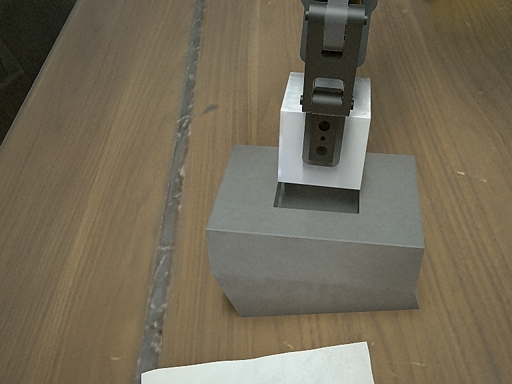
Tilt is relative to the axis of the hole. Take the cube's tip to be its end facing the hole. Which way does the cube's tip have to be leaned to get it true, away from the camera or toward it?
Away
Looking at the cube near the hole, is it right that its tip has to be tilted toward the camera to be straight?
No
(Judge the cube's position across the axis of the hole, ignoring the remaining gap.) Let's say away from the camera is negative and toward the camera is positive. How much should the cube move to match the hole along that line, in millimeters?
+11.0 mm
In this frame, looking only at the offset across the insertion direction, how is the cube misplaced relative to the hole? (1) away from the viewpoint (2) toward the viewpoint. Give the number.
1
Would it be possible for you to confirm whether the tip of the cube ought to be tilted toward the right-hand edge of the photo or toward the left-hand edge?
It ought to be tilted toward the right-hand edge.
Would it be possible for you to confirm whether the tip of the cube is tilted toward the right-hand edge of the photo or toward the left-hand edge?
It is tilted toward the left-hand edge.
